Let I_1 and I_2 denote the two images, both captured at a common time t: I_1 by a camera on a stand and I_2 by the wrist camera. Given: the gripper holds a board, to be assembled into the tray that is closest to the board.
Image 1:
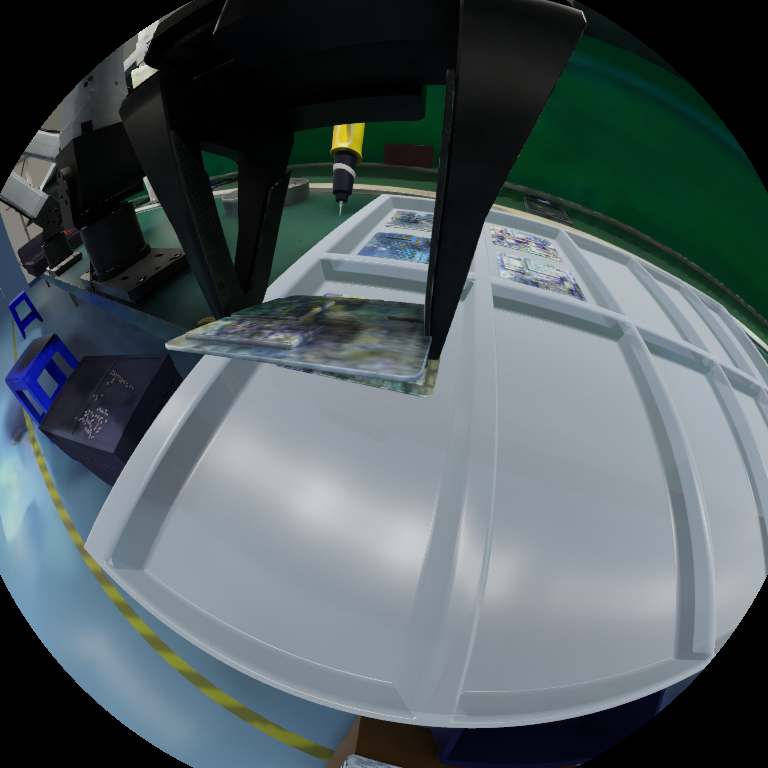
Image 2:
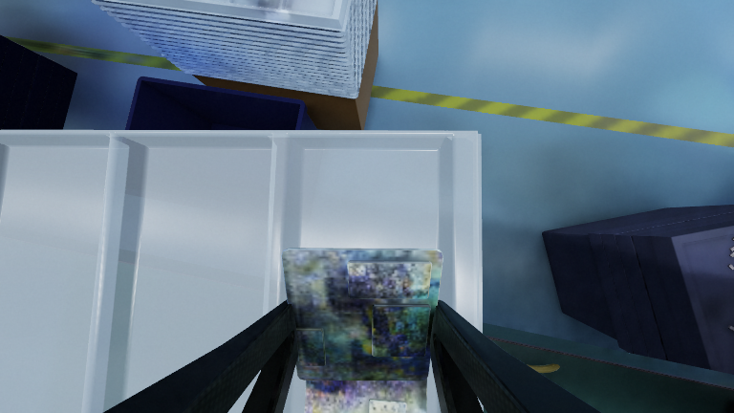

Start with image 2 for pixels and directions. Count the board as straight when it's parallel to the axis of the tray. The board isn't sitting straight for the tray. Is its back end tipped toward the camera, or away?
Away

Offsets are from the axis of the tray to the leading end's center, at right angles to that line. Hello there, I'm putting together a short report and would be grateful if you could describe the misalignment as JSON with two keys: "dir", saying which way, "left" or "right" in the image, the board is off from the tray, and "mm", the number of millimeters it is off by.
{"dir": "right", "mm": 0.9}

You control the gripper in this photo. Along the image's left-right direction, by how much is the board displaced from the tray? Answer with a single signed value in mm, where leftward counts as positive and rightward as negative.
-0.9 mm

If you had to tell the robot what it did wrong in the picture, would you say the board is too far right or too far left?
I'd say it's too far right.

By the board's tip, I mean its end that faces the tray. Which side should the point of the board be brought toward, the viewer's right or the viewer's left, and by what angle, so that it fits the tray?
The viewer's right, 7.1°
